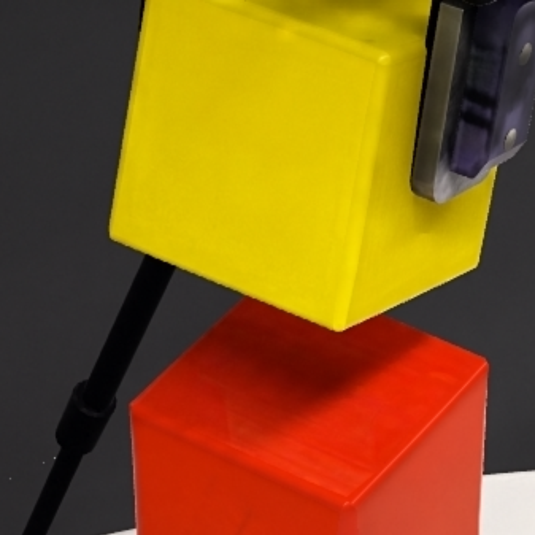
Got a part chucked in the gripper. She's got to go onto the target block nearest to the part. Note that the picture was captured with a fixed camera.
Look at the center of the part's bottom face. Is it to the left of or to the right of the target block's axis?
Left

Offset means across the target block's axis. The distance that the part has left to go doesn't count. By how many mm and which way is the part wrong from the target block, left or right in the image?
2.6 mm left

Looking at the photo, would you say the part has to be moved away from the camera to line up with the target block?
No

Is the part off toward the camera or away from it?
away

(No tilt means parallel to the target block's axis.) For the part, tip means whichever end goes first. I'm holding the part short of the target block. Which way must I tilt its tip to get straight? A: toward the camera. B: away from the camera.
B

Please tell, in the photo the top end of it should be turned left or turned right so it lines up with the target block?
left

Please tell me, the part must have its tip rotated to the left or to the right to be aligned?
To the right.

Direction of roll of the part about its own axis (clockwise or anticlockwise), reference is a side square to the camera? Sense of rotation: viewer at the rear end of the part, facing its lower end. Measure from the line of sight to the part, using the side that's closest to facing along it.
Clockwise

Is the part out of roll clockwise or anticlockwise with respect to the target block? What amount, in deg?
Clockwise, 0.3 deg
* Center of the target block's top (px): (310,379)
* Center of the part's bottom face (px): (295,254)
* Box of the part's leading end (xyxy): [102, 181, 480, 335]
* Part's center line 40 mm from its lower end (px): (333,45)
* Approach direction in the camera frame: [-0.01, 0.76, 0.65]
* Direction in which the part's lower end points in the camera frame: [-0.18, 0.90, 0.40]
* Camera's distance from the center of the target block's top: 55.3 cm
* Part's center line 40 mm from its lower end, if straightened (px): (293,70)
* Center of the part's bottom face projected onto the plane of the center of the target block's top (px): (296,363)
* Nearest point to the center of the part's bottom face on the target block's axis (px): (309,269)
